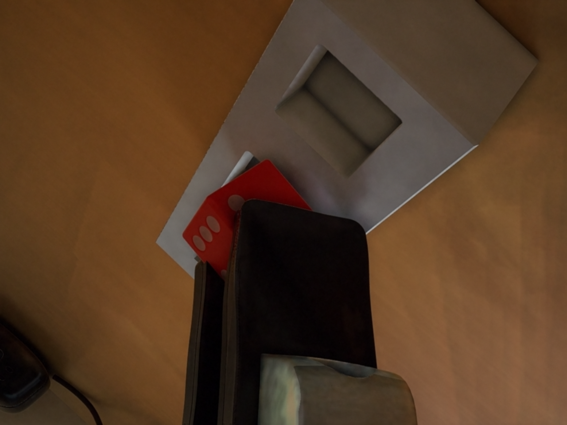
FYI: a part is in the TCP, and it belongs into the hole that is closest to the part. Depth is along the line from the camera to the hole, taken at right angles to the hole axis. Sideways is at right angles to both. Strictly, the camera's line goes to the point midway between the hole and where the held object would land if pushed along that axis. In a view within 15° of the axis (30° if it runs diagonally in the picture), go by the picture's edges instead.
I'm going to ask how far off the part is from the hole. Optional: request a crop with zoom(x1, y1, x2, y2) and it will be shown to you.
zoom(200, 60, 470, 330)
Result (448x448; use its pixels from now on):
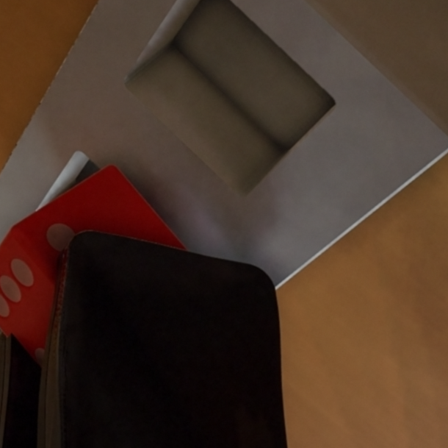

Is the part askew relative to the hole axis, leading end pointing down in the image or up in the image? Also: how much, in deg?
Down, 7°

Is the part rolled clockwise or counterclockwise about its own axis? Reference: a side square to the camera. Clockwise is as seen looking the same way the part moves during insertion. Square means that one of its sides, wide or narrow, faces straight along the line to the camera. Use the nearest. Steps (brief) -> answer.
Across its leading end, its midline runs from (87, 194) to (176, 299)
Square to the camera, that would run from (90, 190) to (172, 302)
So it's rolled about 7° counterclockwise
Answer: Counterclockwise

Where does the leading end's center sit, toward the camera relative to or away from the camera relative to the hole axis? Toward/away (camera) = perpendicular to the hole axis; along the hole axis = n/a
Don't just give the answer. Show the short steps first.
Leading end at (131, 246), hole at (104, 235)
Gap along the axis ≈ 3.6 mm
Pushed straight in, it lands at (150, 228)
Its miss has a component of 38.2 px toward the camera
Scale that way ≈ 5.35 px/mm
Offset = 38.2 / 5.35 = 7.1 mm
Answer: Toward

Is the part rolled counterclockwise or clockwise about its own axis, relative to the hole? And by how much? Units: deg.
0°
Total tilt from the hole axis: 7°
